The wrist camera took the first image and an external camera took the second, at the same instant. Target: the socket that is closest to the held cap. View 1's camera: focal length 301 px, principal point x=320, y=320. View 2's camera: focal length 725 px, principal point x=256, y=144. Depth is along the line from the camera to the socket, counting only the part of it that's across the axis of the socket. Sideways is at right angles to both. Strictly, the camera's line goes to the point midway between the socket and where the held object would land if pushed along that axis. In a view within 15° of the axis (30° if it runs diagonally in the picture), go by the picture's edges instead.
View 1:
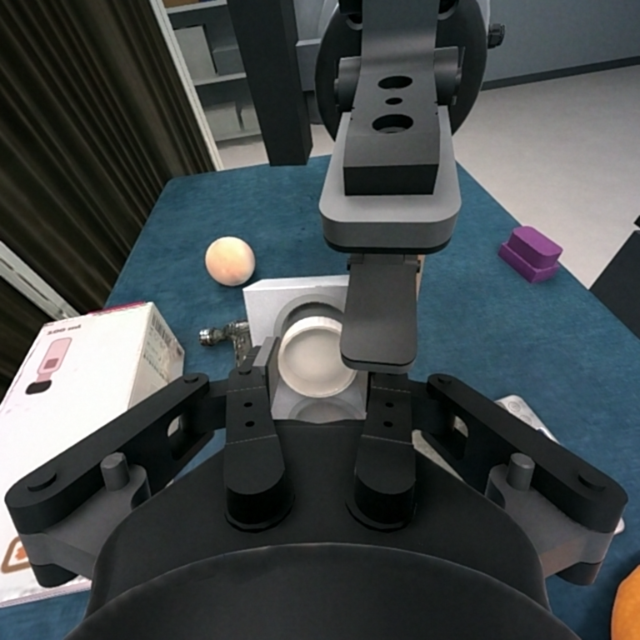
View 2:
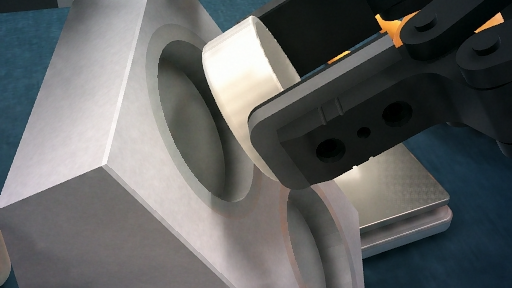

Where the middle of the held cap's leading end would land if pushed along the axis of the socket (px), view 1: x=321, y=345
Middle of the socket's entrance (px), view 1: x=317, y=339
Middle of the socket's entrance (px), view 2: x=209, y=120
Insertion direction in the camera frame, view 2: [-0.86, 0.34, 0.38]

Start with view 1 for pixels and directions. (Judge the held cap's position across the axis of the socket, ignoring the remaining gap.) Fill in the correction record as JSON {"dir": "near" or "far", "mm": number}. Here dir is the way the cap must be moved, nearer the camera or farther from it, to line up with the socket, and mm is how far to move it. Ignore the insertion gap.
{"dir": "near", "mm": 2}

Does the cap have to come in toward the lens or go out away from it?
in
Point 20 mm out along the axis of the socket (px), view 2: x=277, y=91

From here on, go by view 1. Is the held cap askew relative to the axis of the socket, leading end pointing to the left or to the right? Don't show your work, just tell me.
Left

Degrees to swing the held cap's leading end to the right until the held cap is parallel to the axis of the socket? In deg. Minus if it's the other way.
+10.6
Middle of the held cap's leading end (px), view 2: x=241, y=114

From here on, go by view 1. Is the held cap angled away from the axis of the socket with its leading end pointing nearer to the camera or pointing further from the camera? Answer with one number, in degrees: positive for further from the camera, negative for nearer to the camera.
+6.0
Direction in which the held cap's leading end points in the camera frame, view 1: [0.01, -0.32, 0.95]
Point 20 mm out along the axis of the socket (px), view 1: x=309, y=354
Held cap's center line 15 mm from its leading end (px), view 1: x=317, y=362
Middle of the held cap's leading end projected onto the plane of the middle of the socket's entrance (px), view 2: x=217, y=124
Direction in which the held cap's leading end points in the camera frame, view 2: [-0.85, 0.47, 0.22]
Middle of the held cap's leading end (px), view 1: x=318, y=350

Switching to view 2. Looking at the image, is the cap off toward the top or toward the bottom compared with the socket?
It's off toward the bottom of the image.

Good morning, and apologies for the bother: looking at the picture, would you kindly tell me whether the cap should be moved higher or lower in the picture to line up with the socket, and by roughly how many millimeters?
Higher, by 2 mm
